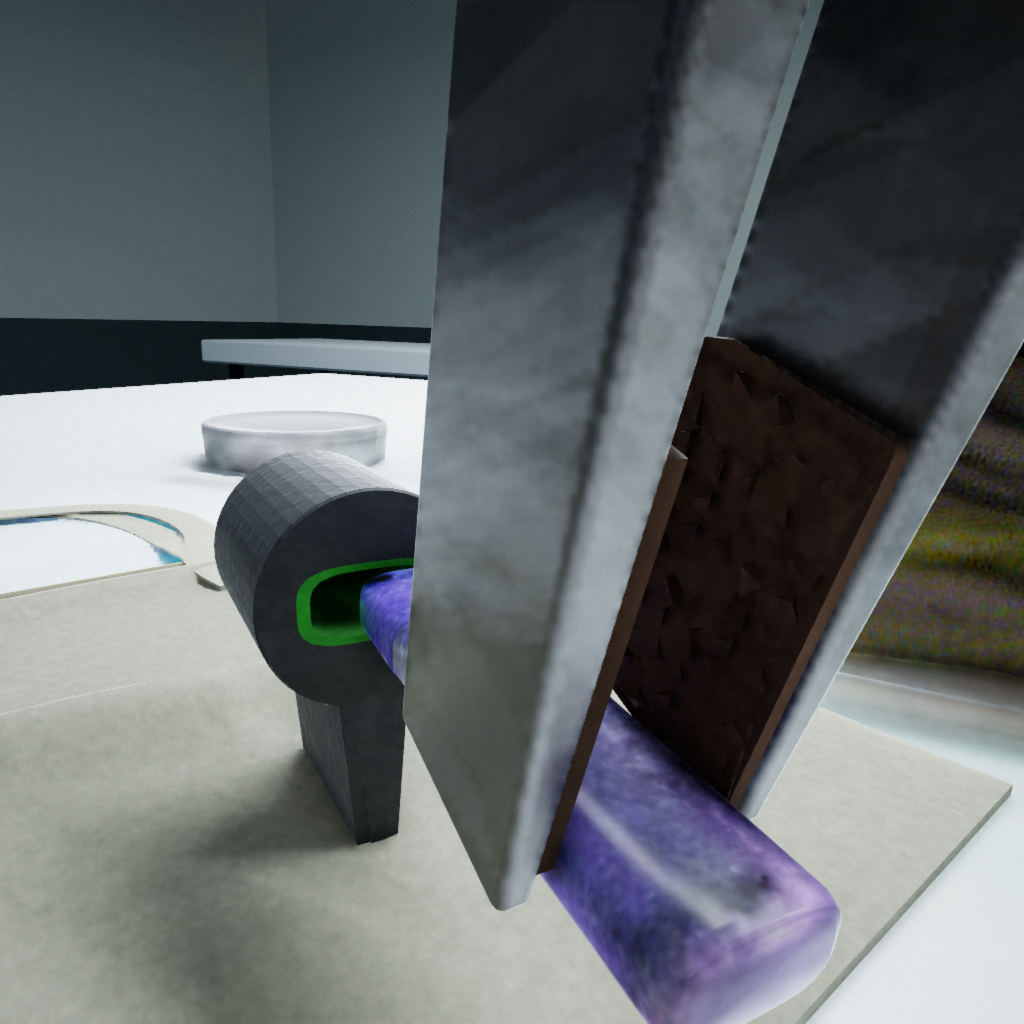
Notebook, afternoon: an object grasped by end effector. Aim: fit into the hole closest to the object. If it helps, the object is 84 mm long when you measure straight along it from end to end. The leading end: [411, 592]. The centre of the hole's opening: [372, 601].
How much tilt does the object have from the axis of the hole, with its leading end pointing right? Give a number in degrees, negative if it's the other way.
0
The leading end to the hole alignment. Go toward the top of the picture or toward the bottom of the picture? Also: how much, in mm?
down, 1.5 mm
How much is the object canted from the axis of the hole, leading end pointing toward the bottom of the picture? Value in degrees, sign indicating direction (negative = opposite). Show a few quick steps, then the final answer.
Leading end at [411, 592]
50 mm back along its center line: [560, 756]
If it were straight, that would be at [565, 722]
The difference has a component of 33.9 px toward the bottom of the picture
At about 7.39 px/mm, that's 33.9 / 7.39 = 4.6 mm
Its back end leans asin(4.6 / 50) = 5° that way, so its leading end points toward the top of the picture
So: -5
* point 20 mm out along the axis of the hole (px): [415, 643]
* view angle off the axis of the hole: 27°
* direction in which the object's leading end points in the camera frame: [-0.47, -0.31, 0.83]
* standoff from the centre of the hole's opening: 3.1 mm
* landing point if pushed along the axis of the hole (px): [405, 587]
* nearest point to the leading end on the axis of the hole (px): [378, 607]
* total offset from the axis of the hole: 6.2 mm
